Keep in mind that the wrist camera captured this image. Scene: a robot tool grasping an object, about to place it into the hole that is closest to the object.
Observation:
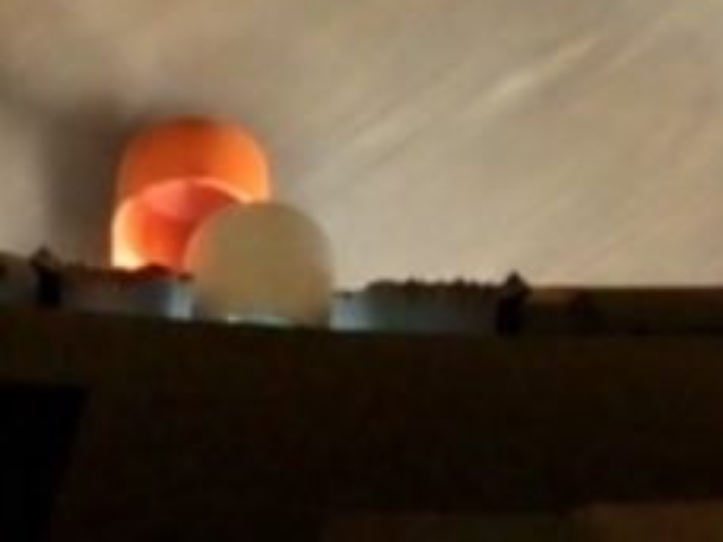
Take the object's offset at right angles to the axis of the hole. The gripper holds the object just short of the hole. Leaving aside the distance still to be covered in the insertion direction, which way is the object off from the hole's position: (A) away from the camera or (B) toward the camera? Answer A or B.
B

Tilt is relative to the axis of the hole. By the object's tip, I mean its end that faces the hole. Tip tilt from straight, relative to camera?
14° away from the camera.

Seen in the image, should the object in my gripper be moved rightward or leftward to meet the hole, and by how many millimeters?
Leftward, 7.7 mm

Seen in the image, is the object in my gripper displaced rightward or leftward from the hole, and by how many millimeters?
Rightward, 7.7 mm
